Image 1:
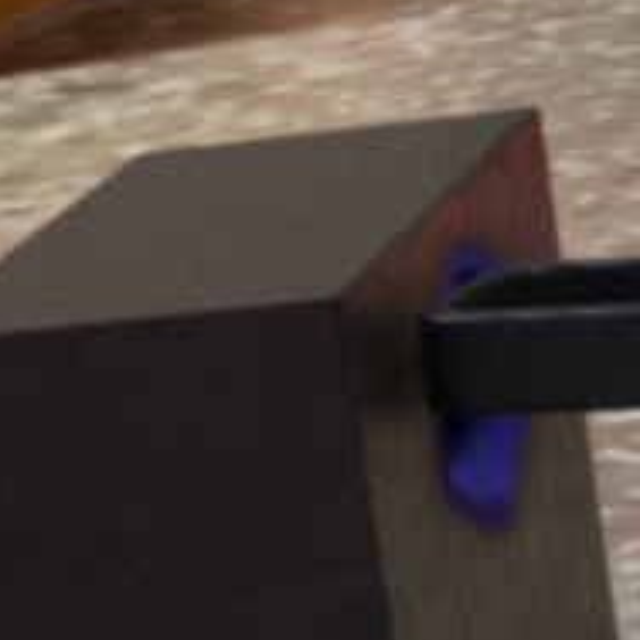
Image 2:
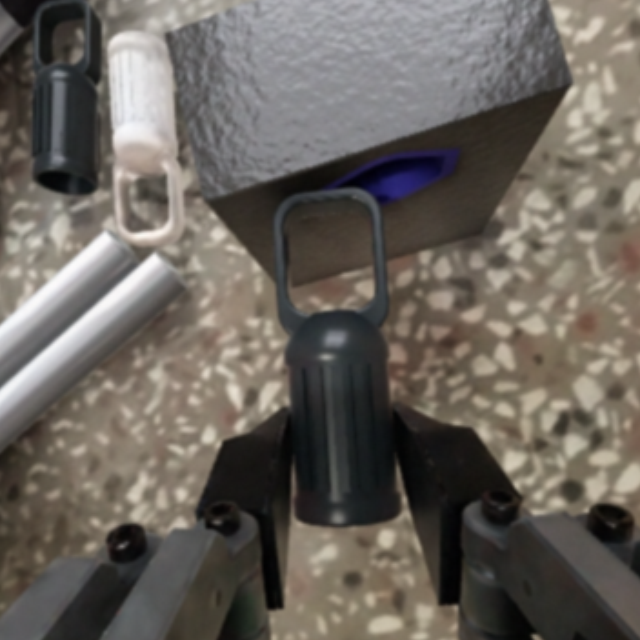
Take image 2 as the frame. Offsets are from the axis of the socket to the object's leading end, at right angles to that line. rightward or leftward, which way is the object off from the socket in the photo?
leftward

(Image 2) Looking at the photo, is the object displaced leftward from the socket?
Yes

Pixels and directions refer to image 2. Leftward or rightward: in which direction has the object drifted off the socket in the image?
Leftward

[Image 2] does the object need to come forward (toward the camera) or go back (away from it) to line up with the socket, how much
back, 9.7 mm

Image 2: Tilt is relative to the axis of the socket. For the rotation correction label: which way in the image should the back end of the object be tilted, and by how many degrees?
Right, 10°
